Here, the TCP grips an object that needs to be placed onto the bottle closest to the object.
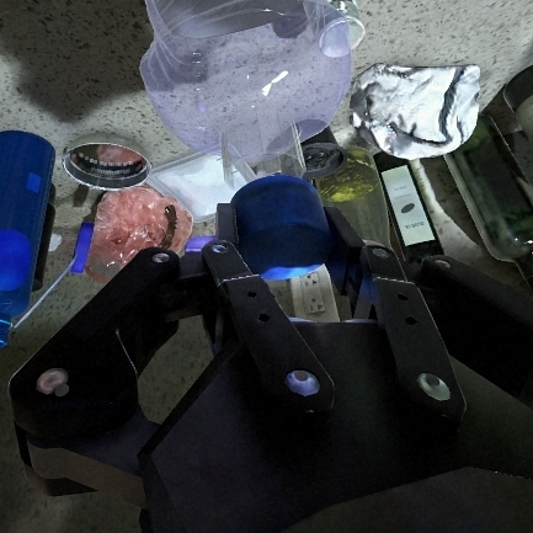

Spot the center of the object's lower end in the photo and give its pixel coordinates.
(273, 205)

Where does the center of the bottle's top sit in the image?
(264, 175)

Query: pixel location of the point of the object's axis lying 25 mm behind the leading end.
(281, 252)

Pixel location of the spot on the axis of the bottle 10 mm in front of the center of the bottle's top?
(267, 194)

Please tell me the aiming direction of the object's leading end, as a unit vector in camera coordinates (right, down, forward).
[-0.05, -0.74, 0.67]

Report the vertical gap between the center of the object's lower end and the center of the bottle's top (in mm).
9 mm

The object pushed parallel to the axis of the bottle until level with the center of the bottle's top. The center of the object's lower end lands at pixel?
(271, 188)

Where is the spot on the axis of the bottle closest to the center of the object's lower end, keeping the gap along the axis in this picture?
(267, 192)

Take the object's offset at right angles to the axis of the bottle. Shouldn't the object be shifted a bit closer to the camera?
Yes

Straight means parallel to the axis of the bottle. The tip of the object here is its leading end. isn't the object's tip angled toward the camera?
no

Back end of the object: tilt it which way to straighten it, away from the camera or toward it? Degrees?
Away from the camera, 11.7°
